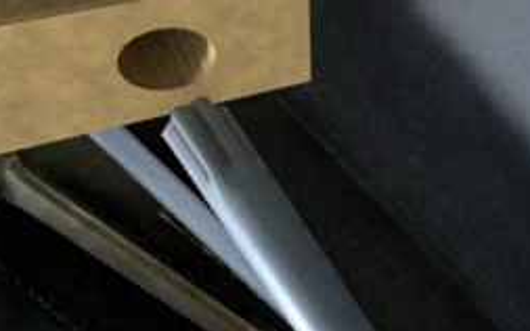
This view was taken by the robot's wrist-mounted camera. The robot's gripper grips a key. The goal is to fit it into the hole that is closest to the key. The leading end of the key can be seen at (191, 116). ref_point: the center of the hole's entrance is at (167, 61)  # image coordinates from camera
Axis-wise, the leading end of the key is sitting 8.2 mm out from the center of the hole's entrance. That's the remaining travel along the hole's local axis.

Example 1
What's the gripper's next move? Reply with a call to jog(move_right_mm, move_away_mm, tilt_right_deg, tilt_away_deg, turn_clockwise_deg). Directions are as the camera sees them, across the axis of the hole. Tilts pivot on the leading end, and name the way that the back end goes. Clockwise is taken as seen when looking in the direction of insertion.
jog(0.2, 1.9, -9, -1, 0)
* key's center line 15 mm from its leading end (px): (263, 223)
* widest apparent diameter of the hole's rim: 99 px
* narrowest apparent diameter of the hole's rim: 62 px
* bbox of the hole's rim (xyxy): [116, 27, 215, 90]
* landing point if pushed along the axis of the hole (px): (161, 51)
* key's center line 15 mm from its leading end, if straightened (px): (246, 230)
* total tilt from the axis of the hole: 9.0°
